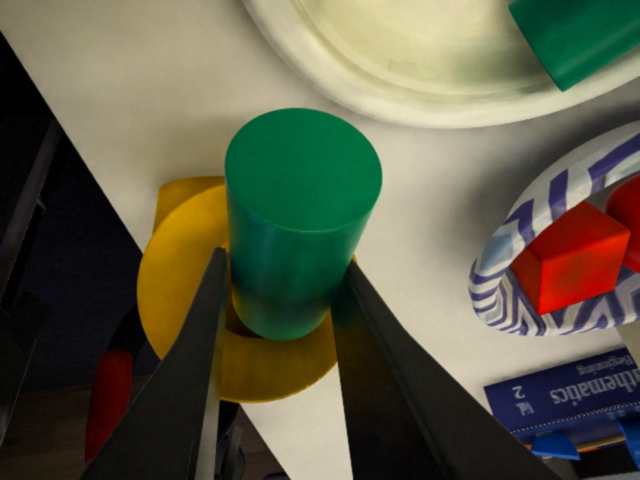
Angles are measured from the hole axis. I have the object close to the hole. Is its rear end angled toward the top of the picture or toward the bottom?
Top
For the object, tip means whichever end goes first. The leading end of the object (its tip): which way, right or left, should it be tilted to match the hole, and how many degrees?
Left, 7°
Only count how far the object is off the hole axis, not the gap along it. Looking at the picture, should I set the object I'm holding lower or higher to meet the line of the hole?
higher
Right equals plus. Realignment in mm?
-6.9 mm
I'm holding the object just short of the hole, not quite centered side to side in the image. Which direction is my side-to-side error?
Rightward.
